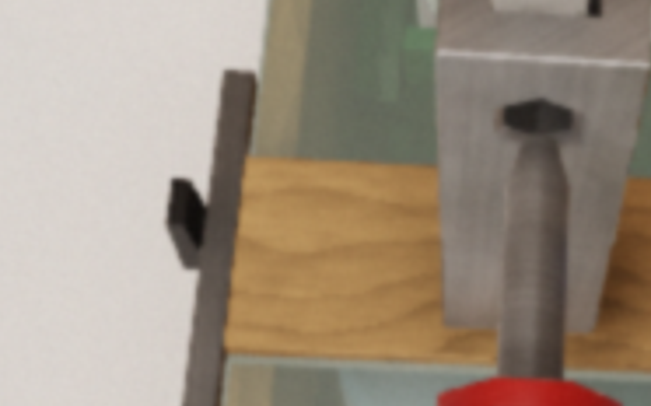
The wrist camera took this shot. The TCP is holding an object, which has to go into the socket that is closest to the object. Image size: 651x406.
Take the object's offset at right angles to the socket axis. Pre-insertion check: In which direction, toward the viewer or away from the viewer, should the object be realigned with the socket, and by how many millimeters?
Away from the viewer, 4.7 mm
